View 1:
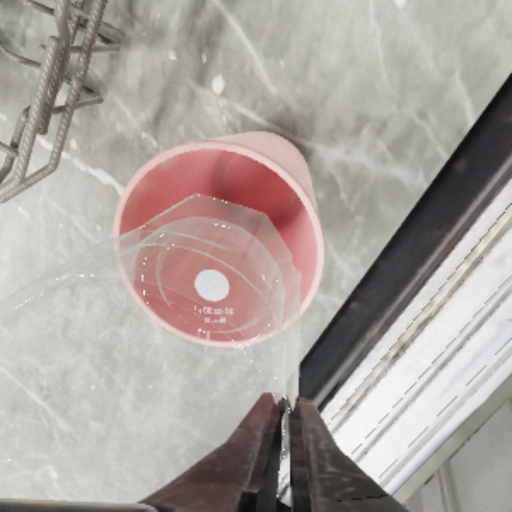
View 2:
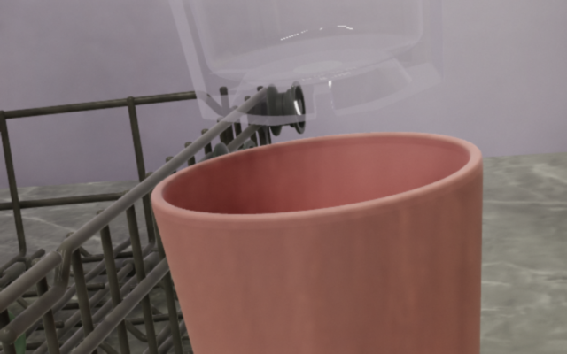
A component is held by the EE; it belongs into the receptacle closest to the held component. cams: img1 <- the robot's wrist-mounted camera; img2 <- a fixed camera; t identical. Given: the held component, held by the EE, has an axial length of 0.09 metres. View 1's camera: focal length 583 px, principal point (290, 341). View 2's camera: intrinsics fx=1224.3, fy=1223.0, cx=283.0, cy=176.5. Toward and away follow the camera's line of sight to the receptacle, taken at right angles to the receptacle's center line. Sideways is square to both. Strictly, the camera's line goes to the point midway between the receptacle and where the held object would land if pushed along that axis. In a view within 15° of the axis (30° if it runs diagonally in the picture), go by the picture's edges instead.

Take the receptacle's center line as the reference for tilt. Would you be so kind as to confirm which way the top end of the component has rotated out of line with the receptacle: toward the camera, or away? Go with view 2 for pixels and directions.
Toward

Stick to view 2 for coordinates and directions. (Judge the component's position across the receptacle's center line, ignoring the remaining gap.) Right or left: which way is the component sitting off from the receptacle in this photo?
right

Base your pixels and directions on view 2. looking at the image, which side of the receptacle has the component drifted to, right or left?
right

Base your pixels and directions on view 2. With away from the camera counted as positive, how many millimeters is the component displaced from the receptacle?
-1.7 mm
